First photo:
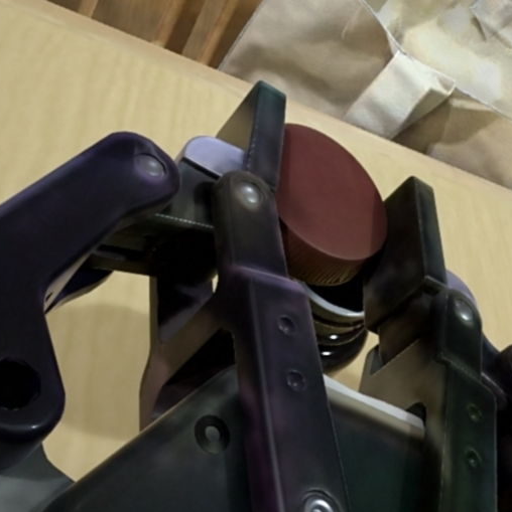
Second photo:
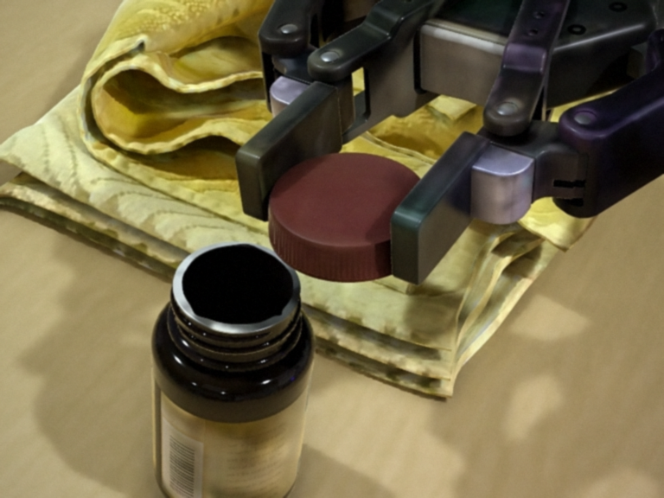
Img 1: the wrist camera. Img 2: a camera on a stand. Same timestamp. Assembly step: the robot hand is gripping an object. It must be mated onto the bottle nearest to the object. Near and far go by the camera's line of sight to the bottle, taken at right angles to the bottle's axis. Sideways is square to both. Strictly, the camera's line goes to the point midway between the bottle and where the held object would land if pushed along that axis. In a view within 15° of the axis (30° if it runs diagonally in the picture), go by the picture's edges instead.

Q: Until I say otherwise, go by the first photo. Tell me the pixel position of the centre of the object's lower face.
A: (299, 212)
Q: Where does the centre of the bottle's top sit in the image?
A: (339, 263)
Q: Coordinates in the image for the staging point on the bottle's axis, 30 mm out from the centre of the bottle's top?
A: (393, 201)
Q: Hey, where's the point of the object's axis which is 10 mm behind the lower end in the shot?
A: (322, 189)
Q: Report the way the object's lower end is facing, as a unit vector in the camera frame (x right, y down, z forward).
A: [-0.63, 0.58, 0.51]
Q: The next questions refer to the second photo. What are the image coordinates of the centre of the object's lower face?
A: (349, 230)
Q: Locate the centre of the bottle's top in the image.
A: (237, 284)
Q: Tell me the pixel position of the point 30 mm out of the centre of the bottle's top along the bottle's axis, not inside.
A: (242, 201)
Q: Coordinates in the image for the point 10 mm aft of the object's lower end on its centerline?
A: (349, 198)
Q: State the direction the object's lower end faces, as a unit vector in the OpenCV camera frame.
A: [0.02, 0.77, 0.63]
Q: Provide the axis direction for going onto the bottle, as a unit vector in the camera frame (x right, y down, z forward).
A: [-0.10, 0.72, 0.68]
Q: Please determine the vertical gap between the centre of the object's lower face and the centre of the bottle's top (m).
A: 0.0256
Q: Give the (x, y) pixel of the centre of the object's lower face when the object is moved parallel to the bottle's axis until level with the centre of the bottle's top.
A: (339, 298)
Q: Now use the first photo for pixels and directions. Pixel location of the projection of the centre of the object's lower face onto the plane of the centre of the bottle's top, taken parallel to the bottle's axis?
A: (256, 268)
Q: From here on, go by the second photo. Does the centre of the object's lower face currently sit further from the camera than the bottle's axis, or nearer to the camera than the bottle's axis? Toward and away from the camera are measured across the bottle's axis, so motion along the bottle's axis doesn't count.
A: Nearer
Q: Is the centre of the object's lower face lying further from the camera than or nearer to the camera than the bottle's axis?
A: Nearer
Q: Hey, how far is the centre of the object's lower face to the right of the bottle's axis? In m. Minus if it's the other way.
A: 0.0281
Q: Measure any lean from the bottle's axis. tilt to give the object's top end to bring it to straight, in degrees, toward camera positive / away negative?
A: +4°
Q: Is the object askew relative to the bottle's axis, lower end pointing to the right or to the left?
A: Right
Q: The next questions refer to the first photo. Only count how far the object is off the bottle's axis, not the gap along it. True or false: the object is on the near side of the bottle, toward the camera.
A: True
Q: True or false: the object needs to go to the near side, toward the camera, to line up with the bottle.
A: False
